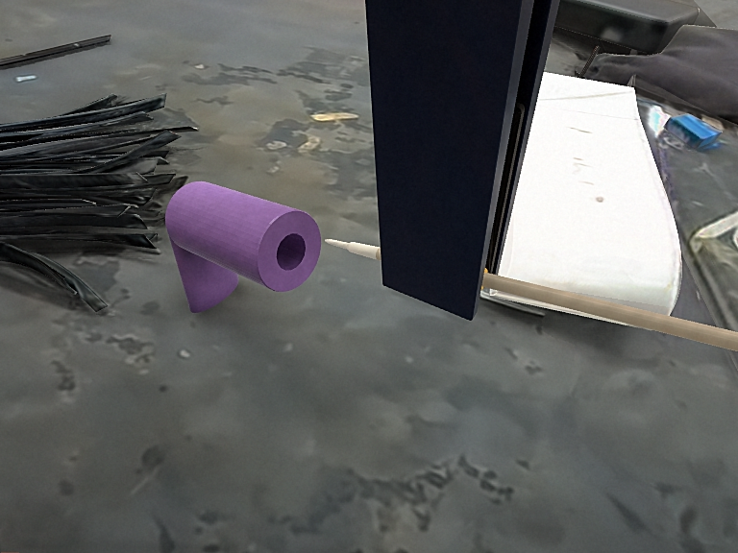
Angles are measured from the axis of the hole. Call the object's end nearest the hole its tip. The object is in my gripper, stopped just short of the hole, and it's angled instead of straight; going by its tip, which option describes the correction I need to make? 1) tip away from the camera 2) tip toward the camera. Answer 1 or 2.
1
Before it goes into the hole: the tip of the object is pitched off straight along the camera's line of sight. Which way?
Toward the lens
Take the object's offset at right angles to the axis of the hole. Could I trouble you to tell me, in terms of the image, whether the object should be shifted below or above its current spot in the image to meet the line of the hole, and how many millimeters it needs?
Below, 7 mm
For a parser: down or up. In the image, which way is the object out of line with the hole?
up
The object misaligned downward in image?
No
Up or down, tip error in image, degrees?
Down 4°
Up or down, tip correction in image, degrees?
Up 4°
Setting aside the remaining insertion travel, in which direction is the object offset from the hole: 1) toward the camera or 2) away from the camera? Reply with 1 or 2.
2
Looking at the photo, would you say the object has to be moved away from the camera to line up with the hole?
No
